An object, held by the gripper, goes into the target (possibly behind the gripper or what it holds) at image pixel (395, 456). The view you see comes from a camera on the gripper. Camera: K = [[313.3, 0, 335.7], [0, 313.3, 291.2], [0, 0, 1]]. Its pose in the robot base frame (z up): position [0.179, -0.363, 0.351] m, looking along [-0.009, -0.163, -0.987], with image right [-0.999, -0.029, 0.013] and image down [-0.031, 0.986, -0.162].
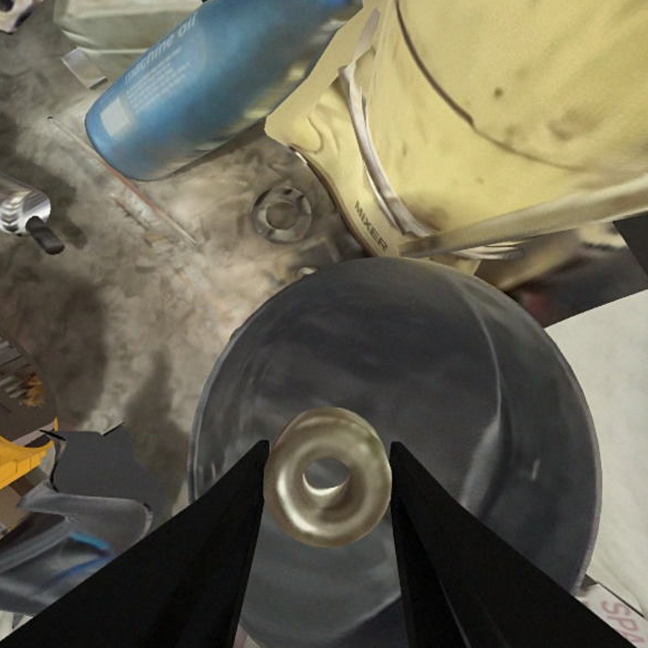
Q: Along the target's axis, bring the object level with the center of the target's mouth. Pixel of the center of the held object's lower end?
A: (328, 452)
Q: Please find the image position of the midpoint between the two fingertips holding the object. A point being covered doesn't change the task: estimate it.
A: (328, 456)
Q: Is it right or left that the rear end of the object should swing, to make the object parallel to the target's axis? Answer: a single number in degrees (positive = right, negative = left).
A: 3.0
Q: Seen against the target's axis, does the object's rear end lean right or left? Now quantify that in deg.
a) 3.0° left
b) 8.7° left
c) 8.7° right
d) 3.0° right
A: a
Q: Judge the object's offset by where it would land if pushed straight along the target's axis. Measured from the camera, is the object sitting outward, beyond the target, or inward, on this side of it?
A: Inward
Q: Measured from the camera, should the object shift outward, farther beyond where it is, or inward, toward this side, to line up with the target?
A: Outward
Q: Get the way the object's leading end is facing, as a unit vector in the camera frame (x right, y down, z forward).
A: [-0.01, -0.01, 1.00]
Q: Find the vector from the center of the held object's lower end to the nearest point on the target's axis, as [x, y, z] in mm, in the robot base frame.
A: [-25.4, 0.8, 0.0]
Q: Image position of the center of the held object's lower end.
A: (328, 465)
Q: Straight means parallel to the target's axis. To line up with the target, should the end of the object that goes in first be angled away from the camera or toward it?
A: away
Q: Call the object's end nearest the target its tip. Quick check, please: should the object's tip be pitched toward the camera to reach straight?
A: No
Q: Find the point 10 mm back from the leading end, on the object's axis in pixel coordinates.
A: (327, 483)
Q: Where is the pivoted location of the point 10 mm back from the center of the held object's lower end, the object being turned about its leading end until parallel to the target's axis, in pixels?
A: (327, 477)
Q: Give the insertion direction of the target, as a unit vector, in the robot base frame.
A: [0.00, 0.00, -1.00]
